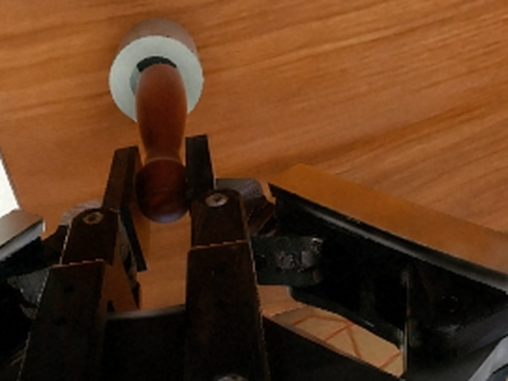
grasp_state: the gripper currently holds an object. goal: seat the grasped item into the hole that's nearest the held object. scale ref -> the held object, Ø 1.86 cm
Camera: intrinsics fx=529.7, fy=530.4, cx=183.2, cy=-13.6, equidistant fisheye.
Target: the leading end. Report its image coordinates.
[160, 83]

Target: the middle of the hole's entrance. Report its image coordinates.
[156, 81]

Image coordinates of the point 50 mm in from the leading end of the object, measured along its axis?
[163, 162]

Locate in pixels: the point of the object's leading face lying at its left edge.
[137, 82]

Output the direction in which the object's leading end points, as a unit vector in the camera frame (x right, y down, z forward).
[-0.06, -0.31, 0.95]

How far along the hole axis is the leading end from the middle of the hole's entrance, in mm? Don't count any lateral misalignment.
Can't tell exactly from this far: roughly 0 to 22 mm. A closer look would help.

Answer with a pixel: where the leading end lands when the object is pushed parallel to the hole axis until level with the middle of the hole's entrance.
[160, 81]

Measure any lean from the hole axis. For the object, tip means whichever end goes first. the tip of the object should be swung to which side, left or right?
right

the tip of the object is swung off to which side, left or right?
left

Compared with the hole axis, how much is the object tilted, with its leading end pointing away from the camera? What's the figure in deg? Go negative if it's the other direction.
-12.4

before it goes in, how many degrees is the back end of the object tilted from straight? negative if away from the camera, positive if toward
-12.4°

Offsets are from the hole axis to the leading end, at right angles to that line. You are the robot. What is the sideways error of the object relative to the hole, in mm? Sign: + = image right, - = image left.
+1.7 mm

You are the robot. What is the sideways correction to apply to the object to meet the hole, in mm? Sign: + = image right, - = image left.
-1.7 mm

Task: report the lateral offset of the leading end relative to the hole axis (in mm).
1.7 mm
